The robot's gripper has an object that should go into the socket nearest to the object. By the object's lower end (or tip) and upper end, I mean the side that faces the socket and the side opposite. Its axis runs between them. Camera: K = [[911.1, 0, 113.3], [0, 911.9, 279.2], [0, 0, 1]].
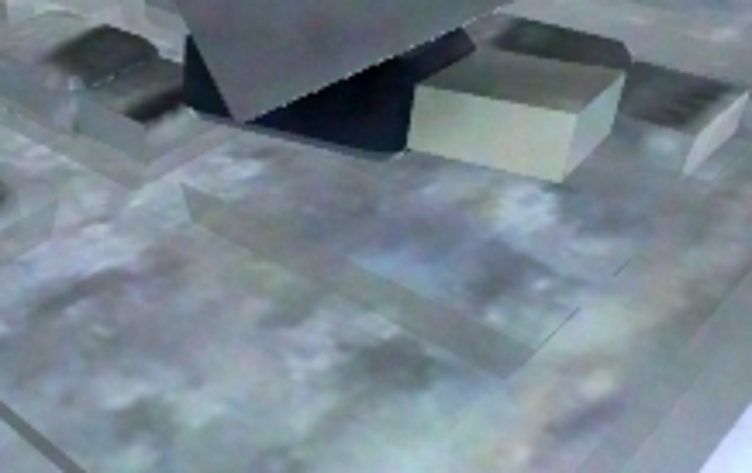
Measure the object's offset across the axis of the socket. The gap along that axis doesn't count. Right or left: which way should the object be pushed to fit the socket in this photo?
It should be pushed to the right.
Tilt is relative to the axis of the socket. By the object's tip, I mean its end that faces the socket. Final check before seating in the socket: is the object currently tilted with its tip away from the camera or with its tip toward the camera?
It is tilted with its tip 10° toward the camera.
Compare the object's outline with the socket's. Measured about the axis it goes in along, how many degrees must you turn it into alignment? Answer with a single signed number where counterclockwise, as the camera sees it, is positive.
-9 degrees
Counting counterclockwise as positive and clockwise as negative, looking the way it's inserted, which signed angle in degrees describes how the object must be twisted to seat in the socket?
-9°
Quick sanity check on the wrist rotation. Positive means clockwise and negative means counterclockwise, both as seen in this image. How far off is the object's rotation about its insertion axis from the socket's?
-9°
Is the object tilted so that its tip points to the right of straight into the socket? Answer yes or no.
no
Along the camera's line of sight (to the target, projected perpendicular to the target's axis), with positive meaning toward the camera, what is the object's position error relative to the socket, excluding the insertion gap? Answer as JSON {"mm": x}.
{"mm": 2.6}
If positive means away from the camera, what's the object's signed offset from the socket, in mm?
-2.6 mm
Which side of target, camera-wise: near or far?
Near.
